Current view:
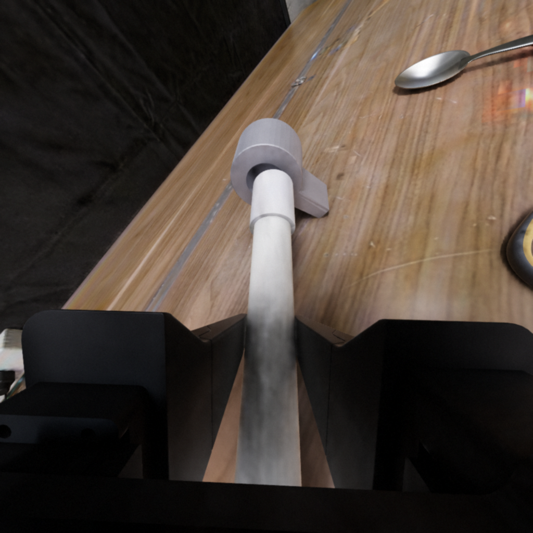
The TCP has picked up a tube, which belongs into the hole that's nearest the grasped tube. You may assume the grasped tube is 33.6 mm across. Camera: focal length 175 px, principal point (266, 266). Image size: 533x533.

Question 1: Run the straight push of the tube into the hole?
No. Swing the tube's back end 3.4° to the left, pivoting on its leading end. Move the tube 6 mm to the left and 1 mm away from the viewer. Then push it straight in.
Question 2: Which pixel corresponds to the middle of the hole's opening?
(266, 182)
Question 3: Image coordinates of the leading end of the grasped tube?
(273, 187)
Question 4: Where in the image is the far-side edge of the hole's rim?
(264, 198)
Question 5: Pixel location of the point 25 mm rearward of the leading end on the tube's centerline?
(272, 209)
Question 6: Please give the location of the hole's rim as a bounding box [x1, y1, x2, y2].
[246, 163, 286, 199]
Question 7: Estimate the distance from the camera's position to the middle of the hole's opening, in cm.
16.8 cm
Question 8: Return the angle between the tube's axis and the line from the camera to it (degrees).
39.2
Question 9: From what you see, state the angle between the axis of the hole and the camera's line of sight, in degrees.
37.3
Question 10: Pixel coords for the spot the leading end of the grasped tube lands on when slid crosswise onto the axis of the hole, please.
(265, 187)
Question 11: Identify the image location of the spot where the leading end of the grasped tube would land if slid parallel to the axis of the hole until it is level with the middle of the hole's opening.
(273, 182)
